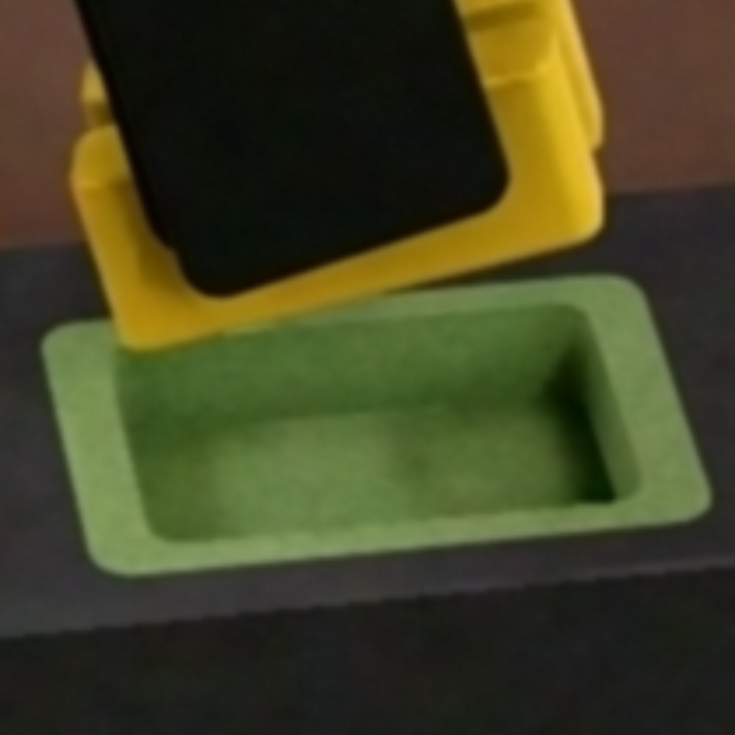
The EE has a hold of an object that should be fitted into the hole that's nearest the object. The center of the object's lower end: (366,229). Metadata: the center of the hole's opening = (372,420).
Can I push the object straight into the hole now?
Not yet. Swing the object's top 16.3 deg to the right and 10.4 deg nearer to the camera, pivoting on its bottom. Twist it 9.3 deg anticlockwise, as seen from its top. Shift the object 0.5 mm to the right. Then guide it straight in.
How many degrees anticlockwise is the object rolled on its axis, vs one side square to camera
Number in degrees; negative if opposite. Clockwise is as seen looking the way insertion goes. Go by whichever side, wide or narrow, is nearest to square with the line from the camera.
-8.0
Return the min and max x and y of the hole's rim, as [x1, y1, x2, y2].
[102, 300, 649, 546]
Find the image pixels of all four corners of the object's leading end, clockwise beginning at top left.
(138,220), (602,102), (604,240), (123,361)
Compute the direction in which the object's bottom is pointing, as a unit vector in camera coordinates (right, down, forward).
[0.26, 0.89, 0.37]
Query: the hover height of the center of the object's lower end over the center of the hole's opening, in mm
15.2 mm
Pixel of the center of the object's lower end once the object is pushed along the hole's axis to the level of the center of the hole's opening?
(365,419)
